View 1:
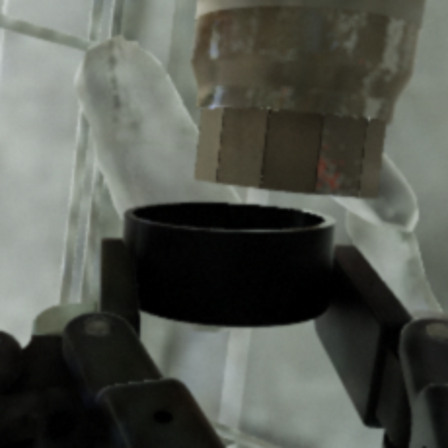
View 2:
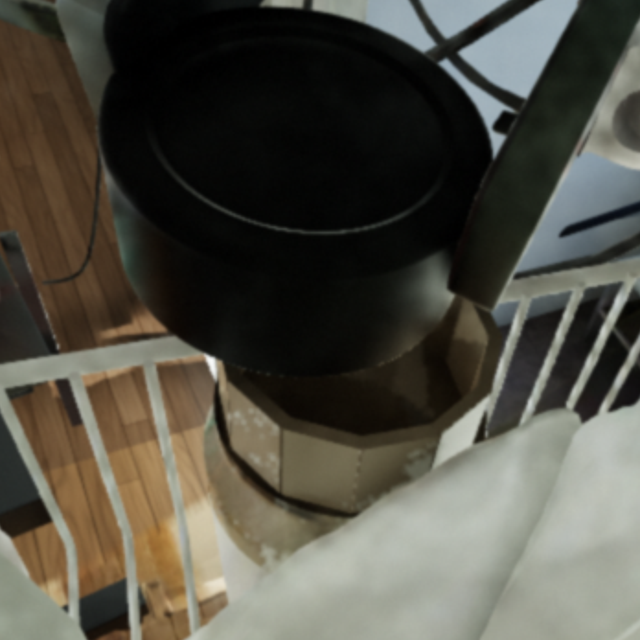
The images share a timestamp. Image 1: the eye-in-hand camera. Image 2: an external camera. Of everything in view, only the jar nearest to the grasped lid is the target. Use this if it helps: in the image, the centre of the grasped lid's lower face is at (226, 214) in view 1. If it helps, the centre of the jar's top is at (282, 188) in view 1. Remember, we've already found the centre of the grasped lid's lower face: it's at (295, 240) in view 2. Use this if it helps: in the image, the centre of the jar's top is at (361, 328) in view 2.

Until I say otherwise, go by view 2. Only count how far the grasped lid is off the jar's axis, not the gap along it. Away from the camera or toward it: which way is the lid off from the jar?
away
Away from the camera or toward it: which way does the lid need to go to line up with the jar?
toward
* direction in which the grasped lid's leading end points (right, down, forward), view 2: [-0.16, 0.49, 0.86]
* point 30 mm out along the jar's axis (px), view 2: (385, 130)
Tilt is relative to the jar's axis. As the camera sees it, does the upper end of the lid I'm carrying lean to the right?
Yes
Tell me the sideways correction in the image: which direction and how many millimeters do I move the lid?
Right, 9.5 mm
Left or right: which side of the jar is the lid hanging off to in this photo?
left
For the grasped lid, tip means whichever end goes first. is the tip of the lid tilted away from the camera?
yes
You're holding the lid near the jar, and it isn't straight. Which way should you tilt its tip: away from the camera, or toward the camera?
toward
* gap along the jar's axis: 6.7 mm
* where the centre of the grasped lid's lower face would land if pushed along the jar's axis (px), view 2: (294, 278)
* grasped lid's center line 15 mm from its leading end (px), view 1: (224, 282)
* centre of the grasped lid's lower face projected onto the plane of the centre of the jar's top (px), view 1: (230, 184)
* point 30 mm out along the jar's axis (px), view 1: (265, 321)
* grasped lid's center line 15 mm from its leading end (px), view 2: (304, 149)
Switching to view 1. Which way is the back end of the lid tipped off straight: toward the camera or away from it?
The back end is tipped away from the camera.
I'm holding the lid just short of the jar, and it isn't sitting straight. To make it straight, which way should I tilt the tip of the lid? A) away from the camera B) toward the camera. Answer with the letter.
A
